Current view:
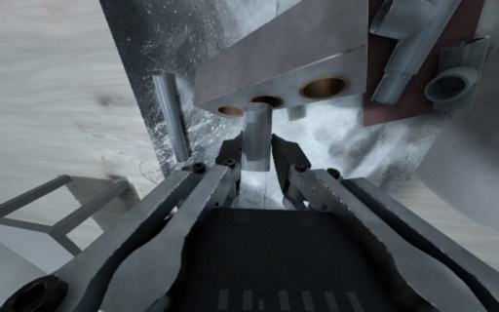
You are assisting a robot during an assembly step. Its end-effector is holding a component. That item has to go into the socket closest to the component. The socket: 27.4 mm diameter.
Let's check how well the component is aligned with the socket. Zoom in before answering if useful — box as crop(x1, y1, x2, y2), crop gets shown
crop(190, 70, 320, 200)
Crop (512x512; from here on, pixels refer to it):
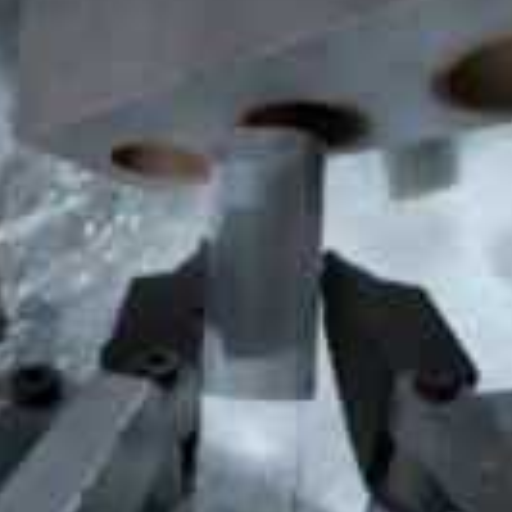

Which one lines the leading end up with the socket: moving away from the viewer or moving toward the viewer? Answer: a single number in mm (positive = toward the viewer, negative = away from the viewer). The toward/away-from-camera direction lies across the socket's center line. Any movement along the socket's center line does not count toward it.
-10.0

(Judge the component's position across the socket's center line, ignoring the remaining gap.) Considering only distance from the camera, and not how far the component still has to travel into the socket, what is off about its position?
It is too close to the camera

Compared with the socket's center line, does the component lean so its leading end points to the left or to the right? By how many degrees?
left, 1.3°

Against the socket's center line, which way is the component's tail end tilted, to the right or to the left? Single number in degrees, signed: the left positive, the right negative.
-1.3
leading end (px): (269, 148)
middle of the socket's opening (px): (300, 128)
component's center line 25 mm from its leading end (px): (264, 263)
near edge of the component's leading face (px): (268, 126)
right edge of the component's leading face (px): (326, 149)
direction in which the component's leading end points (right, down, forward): [0.04, -1.00, 0.00]

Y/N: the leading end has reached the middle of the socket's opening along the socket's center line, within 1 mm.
no
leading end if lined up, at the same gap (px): (298, 165)
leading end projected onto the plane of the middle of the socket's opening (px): (271, 108)
